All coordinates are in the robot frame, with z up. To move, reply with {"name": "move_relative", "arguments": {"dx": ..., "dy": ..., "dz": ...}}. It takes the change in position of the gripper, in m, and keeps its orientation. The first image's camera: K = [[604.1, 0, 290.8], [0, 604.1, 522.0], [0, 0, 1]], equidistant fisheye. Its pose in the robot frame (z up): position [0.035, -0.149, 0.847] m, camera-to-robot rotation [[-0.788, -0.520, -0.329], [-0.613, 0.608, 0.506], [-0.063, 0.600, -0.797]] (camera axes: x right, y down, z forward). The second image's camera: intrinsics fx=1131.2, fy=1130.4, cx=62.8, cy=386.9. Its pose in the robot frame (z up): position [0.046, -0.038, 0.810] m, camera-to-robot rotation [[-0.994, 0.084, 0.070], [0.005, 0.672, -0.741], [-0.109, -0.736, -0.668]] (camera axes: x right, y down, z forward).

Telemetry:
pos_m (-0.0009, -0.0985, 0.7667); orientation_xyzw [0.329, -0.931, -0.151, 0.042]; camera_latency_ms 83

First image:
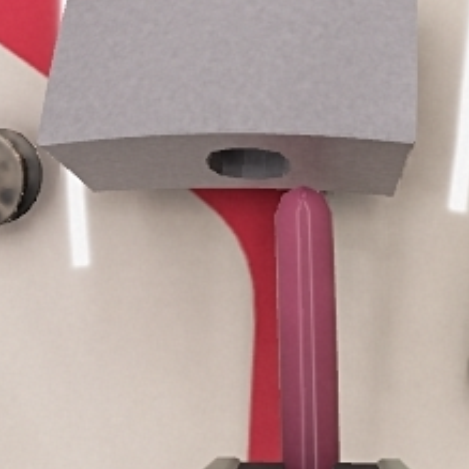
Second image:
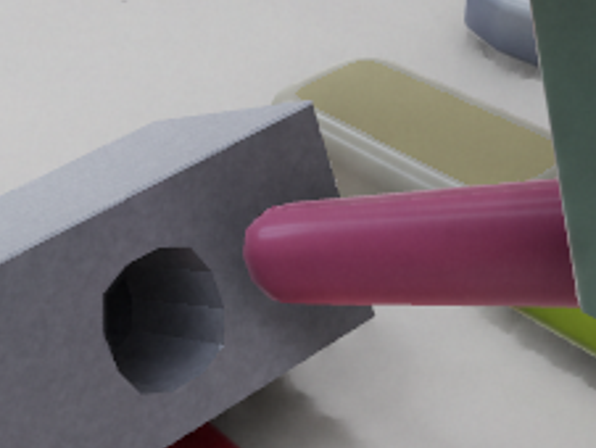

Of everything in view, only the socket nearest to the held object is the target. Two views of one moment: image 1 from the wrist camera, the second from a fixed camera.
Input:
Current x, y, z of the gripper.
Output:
(-0.0009, -0.0985, 0.7667)
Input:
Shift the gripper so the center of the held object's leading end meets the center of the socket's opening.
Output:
{"name": "move_relative", "arguments": {"dx": 0.0106, "dy": 0.0030, "dz": -0.0055}}
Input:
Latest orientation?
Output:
[0.329, -0.931, -0.151, 0.042]
